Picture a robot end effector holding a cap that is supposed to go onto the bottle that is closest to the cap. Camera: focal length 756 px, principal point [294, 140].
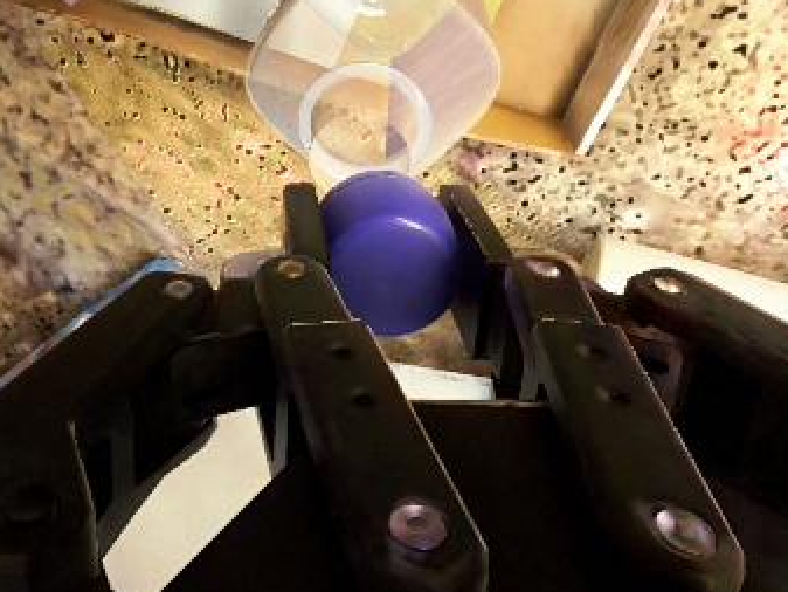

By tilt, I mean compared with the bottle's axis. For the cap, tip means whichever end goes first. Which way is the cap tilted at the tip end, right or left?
Left
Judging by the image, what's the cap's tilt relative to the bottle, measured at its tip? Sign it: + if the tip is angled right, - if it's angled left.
-10°
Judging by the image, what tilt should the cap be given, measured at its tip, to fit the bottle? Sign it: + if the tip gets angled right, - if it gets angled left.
10°
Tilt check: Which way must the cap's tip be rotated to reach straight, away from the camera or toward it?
The tip must be rotated 5° toward the camera.
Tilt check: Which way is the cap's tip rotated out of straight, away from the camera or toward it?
The tip is rotated 5° away from the camera.
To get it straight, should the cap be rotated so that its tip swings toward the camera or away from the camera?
Toward the camera
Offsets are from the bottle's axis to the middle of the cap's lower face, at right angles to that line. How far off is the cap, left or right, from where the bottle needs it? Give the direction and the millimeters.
5.1 mm right
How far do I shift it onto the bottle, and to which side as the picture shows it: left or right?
5.1 mm to the left
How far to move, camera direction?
11.6 mm toward the camera.
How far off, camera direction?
11.6 mm too far from the camera.
